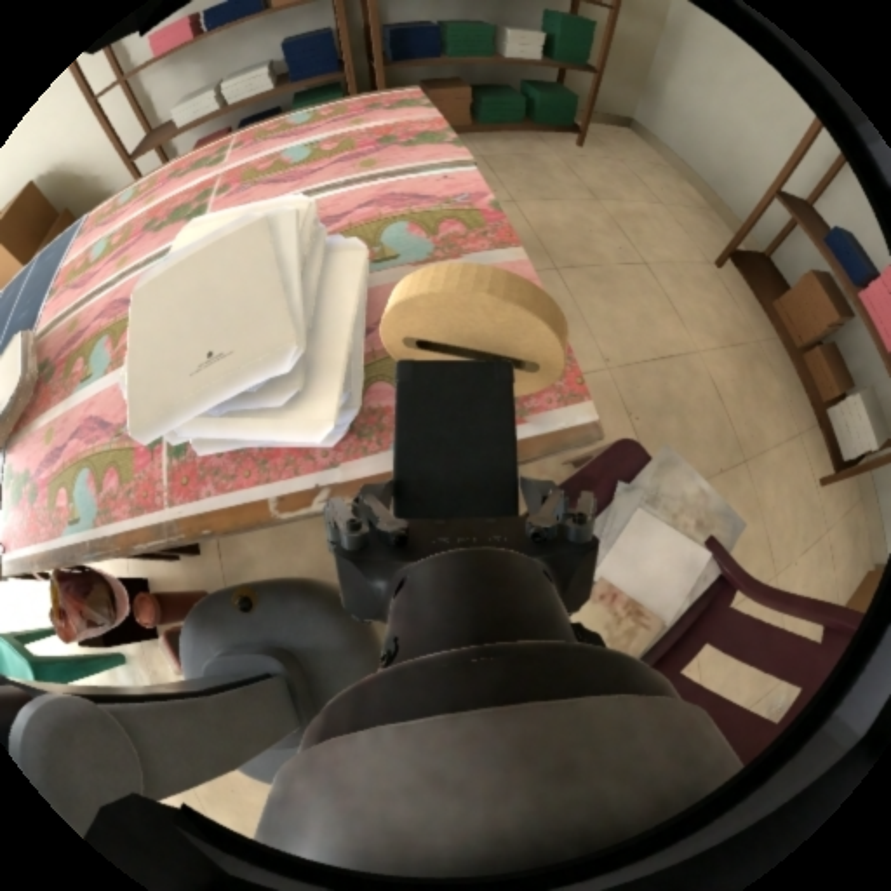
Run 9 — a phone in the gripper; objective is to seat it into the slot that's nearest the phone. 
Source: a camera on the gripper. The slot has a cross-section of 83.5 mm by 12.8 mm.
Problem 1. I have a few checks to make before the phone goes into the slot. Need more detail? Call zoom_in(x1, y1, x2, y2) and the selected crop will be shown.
zoom_in(280, 250, 610, 580)
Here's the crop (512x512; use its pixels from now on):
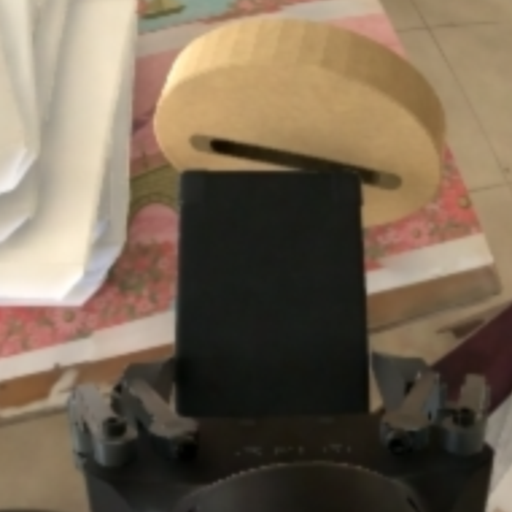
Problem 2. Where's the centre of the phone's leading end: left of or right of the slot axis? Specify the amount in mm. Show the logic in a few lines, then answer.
Leading end at [270, 170], slot at [295, 161]
Gap along the axis ≈ 15.3 mm
Pushed straight in, it lands at [277, 142]
Its miss has a component of 22.0 px left
Scale that way ≈ 2.15 px/mm
Offset = 22.0 / 2.15 = 10.2 mm
Answer: Left, 10.2 mm
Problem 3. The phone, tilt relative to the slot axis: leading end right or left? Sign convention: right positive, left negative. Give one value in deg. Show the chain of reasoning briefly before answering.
Leading end at [270, 170]
50 mm back along its center line: [271, 279]
If it were straight, that would be at [244, 274]
The difference has a component of 27.4 px right
At about 2.42 px/mm, that's 27.4 / 2.42 = 11.3 mm
Its back end leans asin(11.3 / 50) = 13° that way, so its leading end points left
Answer: -13
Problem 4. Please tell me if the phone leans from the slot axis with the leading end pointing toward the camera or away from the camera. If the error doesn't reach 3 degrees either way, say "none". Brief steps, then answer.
If it were straight, the phone would be seen about 60° from end-on
It's seen about 64° from end-on
Its back end leans 64 - 60 = 4° away from the camera, so its leading end points toward the camera
Answer: Toward
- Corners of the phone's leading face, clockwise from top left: [180, 167], [358, 167], [355, 175], [182, 174]
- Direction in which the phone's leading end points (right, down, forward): [-0.01, -0.98, 0.22]
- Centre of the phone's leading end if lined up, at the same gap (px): [289, 188]
